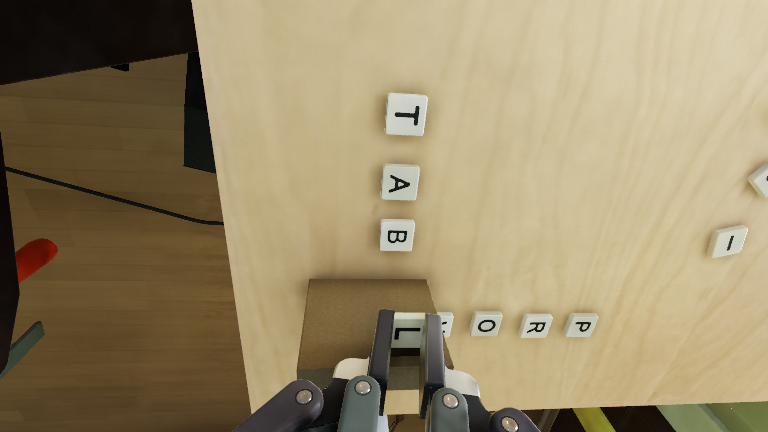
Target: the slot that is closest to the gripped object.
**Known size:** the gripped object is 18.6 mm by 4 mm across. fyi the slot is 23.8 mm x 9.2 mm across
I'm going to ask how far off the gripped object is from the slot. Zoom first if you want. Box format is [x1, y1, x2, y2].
[360, 270, 480, 390]
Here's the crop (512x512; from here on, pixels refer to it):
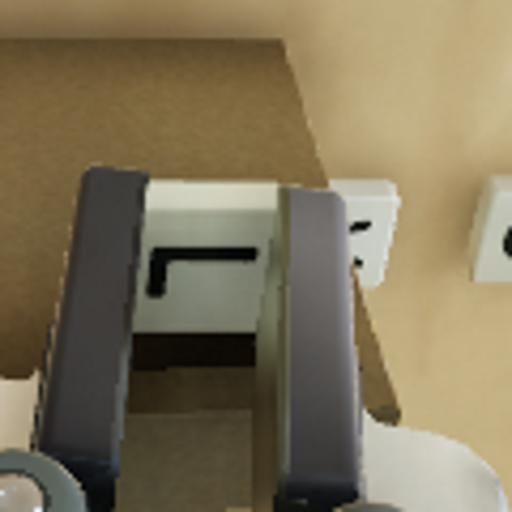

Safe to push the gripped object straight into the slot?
Yes. It's lined up and straight, so push it straight in.

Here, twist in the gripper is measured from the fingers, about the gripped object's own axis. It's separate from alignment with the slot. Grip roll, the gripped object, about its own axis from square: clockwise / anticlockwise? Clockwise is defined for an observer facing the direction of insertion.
anticlockwise
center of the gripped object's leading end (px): (190, 320)
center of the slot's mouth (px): (171, 335)
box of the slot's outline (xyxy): [61, 301, 286, 371]
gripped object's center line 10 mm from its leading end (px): (199, 254)
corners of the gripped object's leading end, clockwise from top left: (104, 305), (271, 306), (277, 334), (106, 334)
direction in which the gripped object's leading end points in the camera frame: [-0.07, 0.87, 0.48]
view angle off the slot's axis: 43°
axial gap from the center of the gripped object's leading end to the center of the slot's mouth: 2.7 mm
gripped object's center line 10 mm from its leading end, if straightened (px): (200, 252)
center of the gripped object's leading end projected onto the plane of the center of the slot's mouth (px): (187, 337)
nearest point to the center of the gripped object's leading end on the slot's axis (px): (174, 317)
